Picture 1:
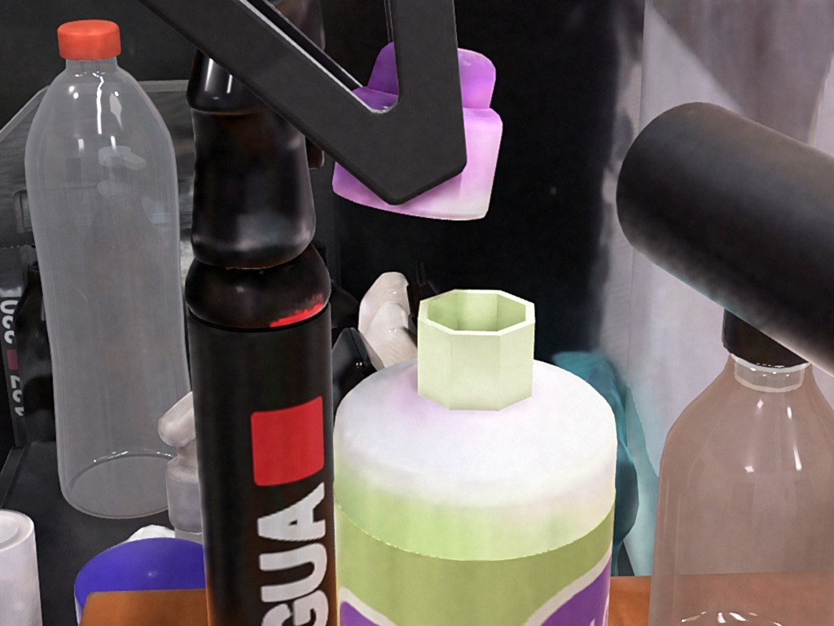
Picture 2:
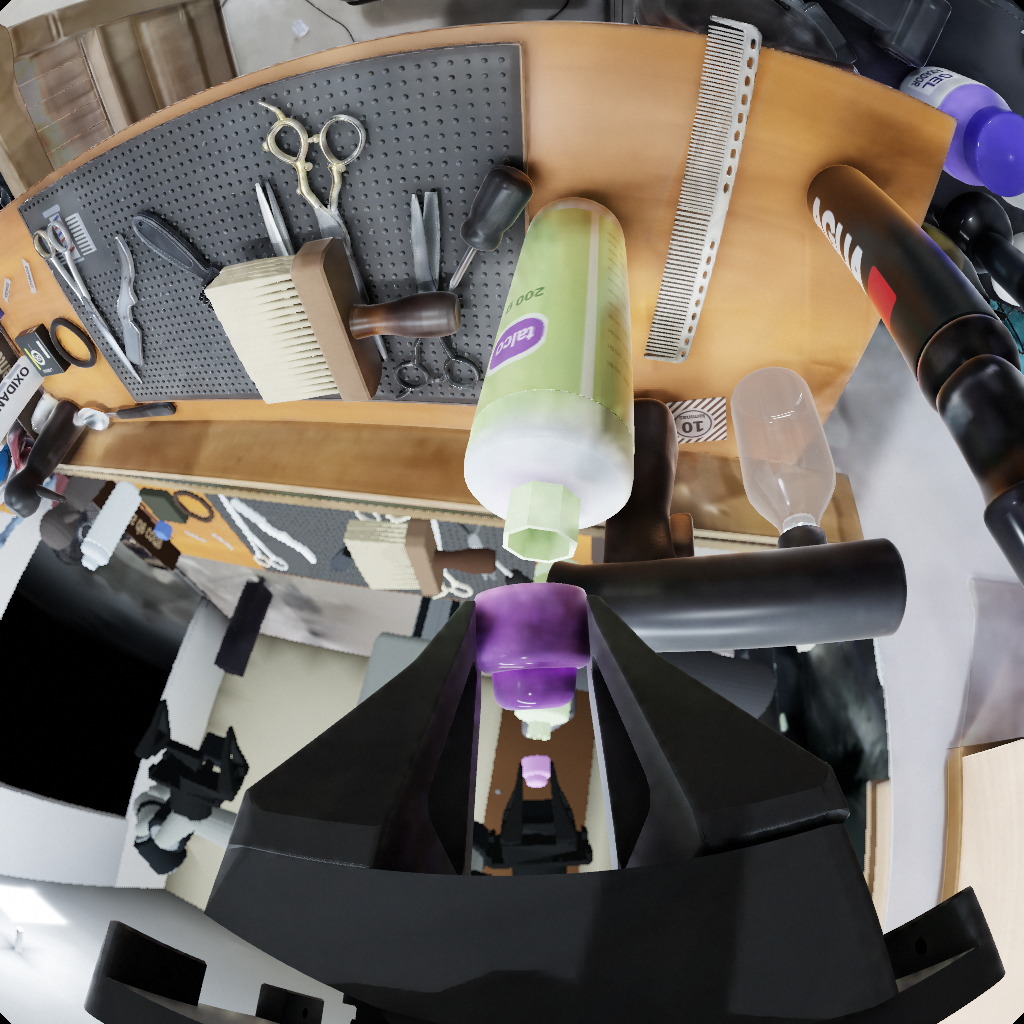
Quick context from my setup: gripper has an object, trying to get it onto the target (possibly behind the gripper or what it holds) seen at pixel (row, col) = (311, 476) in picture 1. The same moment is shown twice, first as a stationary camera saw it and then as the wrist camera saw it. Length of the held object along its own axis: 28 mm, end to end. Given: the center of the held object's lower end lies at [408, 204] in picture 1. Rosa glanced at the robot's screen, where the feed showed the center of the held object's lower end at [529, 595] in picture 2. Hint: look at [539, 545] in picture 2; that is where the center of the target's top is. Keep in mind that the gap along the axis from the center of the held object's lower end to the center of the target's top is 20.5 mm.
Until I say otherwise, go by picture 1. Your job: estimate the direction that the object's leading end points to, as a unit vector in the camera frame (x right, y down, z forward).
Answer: [-0.17, 0.96, 0.21]
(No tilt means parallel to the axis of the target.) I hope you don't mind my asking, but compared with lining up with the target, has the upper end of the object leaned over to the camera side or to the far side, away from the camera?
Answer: Far side
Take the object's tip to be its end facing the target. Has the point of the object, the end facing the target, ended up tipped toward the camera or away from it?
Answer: Toward the camera
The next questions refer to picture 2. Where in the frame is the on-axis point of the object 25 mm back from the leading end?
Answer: [535, 697]
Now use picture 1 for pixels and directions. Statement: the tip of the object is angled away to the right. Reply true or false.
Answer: false
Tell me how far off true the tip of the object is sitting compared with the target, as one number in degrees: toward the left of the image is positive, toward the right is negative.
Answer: 10°
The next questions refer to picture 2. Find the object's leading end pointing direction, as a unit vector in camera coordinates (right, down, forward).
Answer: [-0.05, -0.92, 0.38]
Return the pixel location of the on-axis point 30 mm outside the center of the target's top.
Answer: [525, 646]
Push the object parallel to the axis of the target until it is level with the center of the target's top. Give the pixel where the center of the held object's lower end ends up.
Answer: [539, 523]
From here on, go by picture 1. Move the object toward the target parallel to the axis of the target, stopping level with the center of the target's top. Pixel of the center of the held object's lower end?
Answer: [409, 311]
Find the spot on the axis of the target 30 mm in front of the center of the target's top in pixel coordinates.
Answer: [478, 151]
